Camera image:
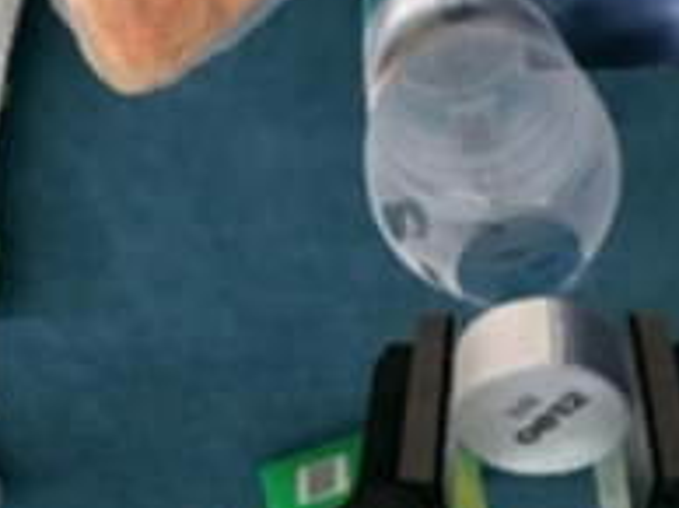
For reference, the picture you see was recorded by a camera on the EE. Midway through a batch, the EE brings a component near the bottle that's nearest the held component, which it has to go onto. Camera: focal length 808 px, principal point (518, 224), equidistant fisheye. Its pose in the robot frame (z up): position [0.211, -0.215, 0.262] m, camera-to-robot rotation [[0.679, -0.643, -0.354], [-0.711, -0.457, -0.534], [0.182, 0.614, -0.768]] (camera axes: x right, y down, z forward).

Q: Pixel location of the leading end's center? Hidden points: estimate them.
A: (540, 356)

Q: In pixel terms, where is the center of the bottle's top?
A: (534, 313)

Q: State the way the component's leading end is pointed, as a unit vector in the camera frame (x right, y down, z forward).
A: [-0.01, -0.62, 0.79]

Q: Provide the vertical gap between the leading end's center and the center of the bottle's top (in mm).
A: 7.5

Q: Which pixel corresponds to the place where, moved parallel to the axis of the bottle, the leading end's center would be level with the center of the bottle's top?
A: (532, 326)

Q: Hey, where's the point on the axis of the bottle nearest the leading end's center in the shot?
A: (542, 342)

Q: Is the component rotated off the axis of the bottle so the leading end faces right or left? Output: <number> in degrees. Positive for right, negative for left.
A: 9.8

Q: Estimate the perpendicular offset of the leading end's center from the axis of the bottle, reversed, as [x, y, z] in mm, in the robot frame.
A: [2.7, 2.2, 0.0]

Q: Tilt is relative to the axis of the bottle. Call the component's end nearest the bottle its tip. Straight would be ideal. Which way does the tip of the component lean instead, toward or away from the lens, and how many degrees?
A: Away from the lens, 2.6°

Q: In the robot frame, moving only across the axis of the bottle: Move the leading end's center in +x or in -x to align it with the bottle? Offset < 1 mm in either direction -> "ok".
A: +x

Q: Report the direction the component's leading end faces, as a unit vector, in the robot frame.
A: [0.11, -0.13, -0.98]

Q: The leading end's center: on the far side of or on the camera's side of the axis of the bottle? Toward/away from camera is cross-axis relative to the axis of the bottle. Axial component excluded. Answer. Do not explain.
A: Far side

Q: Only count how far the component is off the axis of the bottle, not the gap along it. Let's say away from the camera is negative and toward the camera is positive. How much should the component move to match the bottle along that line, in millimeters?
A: +3.3 mm

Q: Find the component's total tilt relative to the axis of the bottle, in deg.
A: 10.1
